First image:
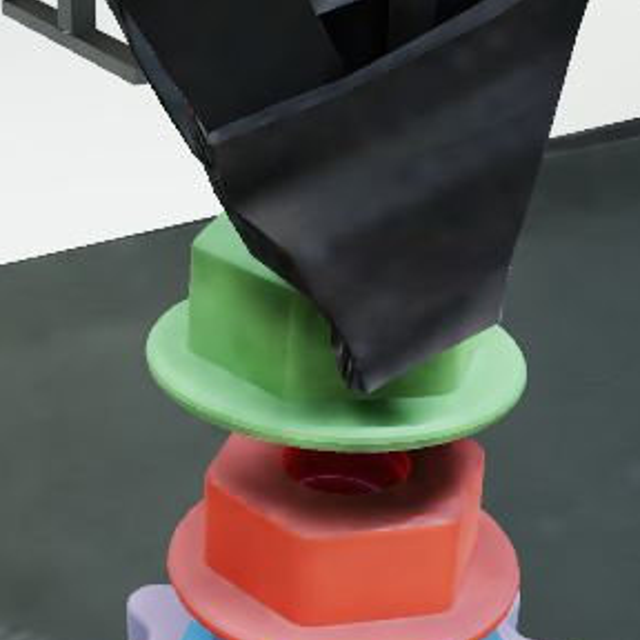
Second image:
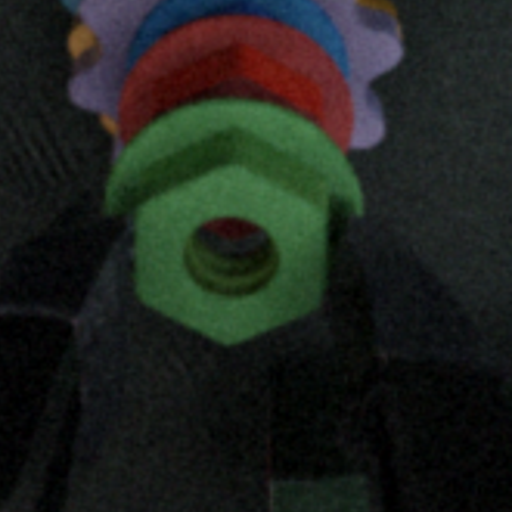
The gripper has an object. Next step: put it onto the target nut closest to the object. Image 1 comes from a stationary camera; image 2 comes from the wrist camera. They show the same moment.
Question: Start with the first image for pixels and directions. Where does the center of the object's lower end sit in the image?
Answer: (332, 367)

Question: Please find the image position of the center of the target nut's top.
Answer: (346, 458)

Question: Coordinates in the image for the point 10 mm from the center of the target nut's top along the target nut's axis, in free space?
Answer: (352, 366)

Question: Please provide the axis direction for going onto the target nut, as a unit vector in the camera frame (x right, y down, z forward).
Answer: [0.03, 0.86, 0.52]

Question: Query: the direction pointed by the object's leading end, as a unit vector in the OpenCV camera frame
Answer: [0.00, 0.87, 0.49]

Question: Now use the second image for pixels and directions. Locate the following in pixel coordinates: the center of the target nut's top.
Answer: (236, 162)

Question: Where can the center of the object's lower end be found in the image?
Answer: (233, 209)

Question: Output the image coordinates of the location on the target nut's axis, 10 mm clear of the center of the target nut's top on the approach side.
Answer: (236, 199)

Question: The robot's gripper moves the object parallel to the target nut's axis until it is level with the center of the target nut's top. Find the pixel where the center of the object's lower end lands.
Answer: (233, 172)

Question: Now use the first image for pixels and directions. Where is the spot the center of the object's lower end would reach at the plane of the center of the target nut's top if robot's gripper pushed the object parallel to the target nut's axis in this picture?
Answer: (327, 458)

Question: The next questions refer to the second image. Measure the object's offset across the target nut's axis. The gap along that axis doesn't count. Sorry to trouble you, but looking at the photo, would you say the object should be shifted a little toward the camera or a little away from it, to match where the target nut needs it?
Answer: toward

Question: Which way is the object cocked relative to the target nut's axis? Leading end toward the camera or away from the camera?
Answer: away

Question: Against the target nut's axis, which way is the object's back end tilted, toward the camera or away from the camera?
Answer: toward

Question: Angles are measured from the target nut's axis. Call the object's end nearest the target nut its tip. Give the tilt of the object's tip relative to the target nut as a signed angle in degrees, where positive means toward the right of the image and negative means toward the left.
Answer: +2°

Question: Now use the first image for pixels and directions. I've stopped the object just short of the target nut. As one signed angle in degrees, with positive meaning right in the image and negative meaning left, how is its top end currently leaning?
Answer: 2°
